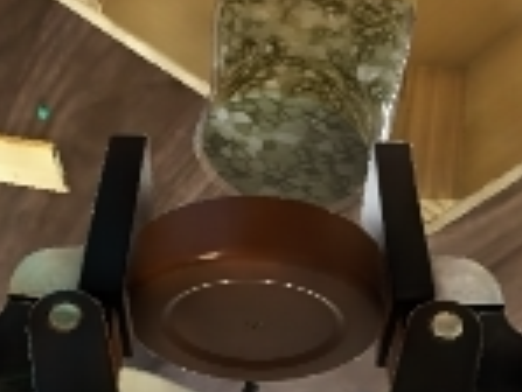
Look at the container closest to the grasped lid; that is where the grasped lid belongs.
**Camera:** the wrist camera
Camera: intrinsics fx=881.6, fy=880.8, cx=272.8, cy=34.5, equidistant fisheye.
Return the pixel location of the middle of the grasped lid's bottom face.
(256, 270)
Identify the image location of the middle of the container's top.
(283, 159)
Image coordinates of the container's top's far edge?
(268, 214)
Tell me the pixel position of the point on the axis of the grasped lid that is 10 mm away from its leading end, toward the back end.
(253, 319)
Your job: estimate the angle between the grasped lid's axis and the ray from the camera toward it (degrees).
57 deg
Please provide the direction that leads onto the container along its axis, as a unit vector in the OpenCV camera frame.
[0.20, -0.63, 0.75]
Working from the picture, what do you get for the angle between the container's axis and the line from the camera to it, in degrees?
49 deg
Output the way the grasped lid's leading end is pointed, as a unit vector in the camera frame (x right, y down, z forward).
[0.03, -0.66, 0.75]
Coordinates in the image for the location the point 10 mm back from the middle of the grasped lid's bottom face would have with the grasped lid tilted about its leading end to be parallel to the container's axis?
(243, 317)
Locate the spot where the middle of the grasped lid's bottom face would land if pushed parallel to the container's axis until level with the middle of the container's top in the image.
(286, 153)
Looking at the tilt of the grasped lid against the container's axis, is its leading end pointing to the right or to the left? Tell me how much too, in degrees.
left, 10 deg
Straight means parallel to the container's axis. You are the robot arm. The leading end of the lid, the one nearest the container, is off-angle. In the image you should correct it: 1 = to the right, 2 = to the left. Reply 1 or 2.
1
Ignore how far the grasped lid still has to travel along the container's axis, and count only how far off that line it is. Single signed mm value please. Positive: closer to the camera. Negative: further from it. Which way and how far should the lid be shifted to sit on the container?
-1.9
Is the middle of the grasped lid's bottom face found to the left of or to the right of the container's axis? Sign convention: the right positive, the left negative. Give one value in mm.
0.4
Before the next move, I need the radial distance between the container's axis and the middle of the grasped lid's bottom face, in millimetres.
2.0 mm
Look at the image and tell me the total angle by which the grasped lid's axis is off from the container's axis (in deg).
10 deg
